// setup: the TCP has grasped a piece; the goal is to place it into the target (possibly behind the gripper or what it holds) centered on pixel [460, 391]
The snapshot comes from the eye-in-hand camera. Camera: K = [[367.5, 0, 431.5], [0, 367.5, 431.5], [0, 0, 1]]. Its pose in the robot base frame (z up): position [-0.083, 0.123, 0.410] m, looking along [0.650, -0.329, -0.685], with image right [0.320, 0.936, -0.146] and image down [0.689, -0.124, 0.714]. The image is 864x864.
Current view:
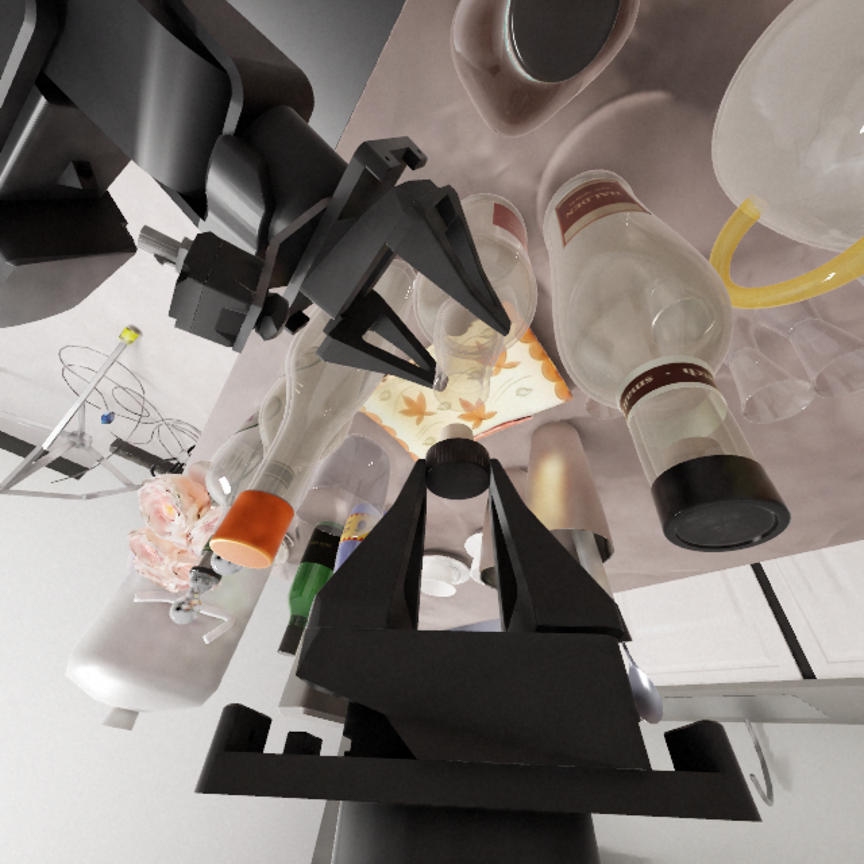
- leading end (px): [456, 433]
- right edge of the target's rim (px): [482, 394]
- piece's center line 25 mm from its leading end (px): [457, 477]
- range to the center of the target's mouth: 19.6 cm
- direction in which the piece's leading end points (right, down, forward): [0.03, -0.73, 0.68]
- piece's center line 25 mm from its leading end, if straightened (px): [450, 476]
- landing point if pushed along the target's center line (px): [462, 387]
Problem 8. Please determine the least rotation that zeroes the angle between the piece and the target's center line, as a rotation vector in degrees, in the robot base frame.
[6, -3, 0]
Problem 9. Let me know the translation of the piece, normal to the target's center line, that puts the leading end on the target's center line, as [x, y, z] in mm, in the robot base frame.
[2.5, -1.9, 0.0]
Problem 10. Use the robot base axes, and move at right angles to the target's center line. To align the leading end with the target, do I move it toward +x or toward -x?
+x
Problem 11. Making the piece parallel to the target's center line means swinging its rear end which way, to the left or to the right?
left
